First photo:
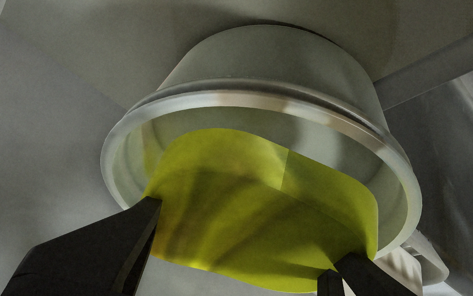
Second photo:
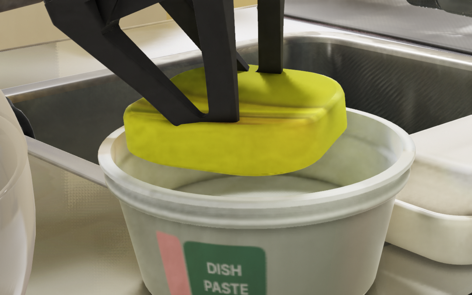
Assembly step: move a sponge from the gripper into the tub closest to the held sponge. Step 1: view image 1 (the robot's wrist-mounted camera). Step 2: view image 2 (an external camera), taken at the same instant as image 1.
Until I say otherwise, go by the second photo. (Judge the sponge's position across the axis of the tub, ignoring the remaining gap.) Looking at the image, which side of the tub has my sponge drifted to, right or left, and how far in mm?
Left, 6 mm
